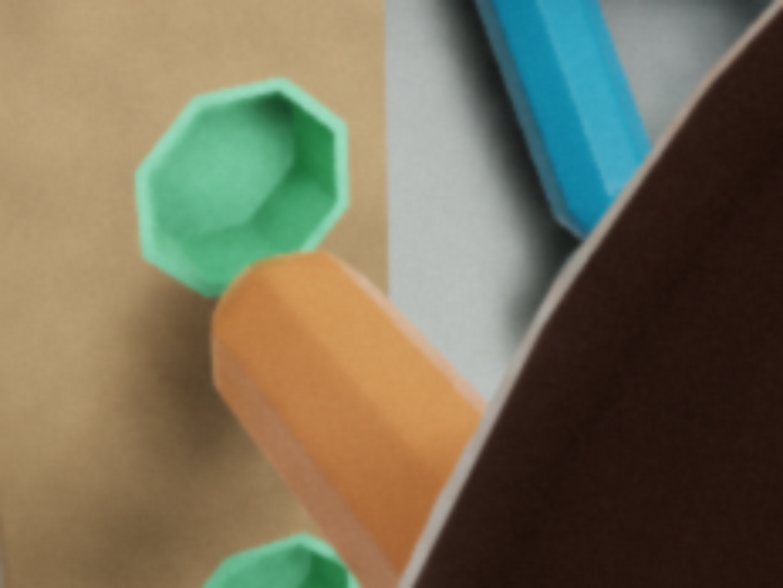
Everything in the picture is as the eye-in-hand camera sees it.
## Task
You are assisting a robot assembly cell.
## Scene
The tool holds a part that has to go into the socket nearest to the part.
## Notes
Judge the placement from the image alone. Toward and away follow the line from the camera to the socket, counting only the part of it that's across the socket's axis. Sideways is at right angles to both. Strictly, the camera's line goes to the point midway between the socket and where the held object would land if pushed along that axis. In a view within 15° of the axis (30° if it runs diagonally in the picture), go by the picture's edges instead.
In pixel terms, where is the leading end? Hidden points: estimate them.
(268, 304)
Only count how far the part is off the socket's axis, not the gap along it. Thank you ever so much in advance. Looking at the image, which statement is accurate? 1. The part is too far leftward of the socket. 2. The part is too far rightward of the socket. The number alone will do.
1
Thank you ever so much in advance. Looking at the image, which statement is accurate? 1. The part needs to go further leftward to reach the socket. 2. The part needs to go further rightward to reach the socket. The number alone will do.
2
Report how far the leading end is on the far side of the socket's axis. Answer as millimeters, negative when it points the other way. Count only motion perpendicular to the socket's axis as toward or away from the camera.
1.9
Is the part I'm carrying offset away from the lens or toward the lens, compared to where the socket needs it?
It's offset away from the lens.
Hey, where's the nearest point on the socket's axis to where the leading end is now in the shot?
(303, 252)
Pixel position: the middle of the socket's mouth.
(245, 189)
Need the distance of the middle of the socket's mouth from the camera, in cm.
18.7 cm
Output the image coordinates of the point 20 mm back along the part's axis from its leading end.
(356, 407)
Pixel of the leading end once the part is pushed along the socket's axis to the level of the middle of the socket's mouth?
(212, 237)
